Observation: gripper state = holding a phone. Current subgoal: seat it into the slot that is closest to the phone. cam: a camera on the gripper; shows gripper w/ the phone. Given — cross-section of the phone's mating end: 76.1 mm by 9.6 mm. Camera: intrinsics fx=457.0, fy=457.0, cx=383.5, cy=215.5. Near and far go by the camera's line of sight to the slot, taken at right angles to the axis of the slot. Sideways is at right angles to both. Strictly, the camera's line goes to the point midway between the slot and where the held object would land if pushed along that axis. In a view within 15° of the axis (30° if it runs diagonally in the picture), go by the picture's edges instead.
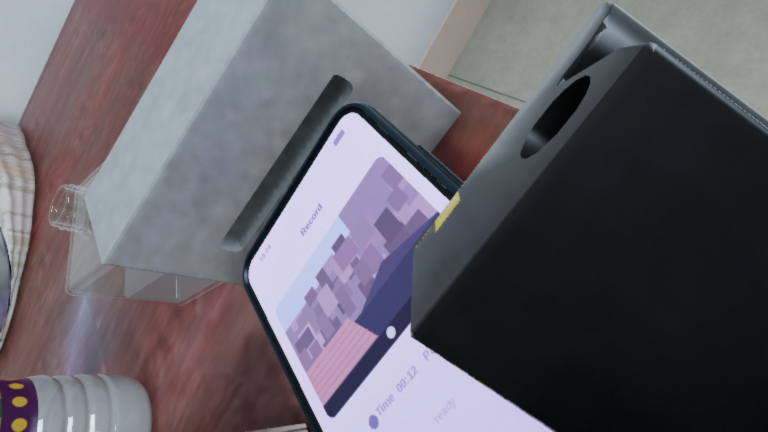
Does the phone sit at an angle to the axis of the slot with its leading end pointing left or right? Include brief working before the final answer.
Leading end at (297, 188)
50 mm back along its center line: (371, 292)
If it were straight, that would be at (377, 289)
The difference has a component of 6.3 px left
At about 3.71 px/mm, that's 6.3 / 3.71 = 1.7 mm
Its rear end leans asin(1.7 / 50) = 2° that way, so its leading end points right
Answer: Right
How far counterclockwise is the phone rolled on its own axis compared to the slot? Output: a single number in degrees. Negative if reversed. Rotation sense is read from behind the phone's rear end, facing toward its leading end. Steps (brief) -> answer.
Across its leading end, its midline runs from (252, 260) to (348, 107)
Matched to the slot, that would run from (246, 259) to (354, 111)
So it's rolled about 5° counterclockwise
Answer: 5
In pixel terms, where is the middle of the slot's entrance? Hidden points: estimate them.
(284, 169)
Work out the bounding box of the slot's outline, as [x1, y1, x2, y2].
[216, 72, 356, 253]
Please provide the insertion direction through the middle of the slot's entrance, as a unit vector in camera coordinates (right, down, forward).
[-0.54, -0.58, 0.60]
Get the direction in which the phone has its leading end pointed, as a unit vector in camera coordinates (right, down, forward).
[-0.52, -0.60, 0.61]
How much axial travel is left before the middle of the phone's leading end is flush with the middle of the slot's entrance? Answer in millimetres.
14.3 mm
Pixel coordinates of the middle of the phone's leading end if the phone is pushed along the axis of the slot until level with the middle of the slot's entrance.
(280, 167)
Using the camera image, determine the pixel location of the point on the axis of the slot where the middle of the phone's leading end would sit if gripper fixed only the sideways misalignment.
(301, 191)
